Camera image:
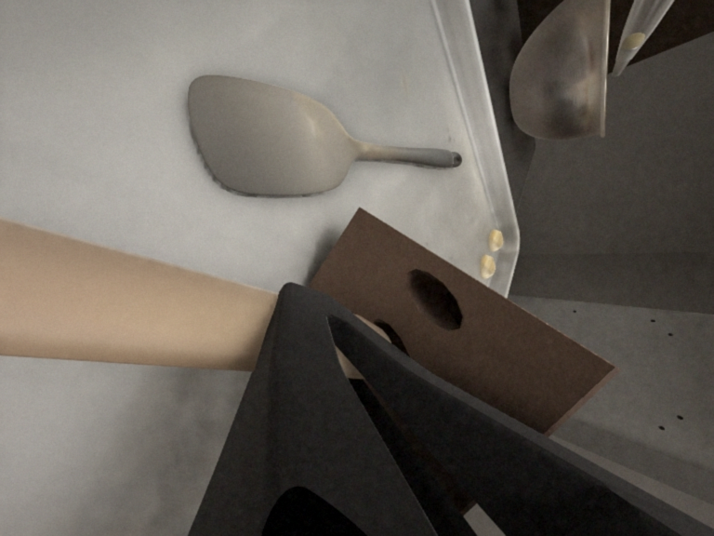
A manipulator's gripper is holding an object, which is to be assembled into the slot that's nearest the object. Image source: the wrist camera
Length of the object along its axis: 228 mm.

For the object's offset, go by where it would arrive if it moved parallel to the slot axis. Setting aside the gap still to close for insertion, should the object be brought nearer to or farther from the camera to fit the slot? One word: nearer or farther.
farther
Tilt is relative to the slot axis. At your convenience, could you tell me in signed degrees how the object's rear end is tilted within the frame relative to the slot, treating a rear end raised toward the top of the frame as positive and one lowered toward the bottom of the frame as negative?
+2°
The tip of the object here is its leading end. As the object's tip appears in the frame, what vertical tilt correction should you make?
Tip tilted up
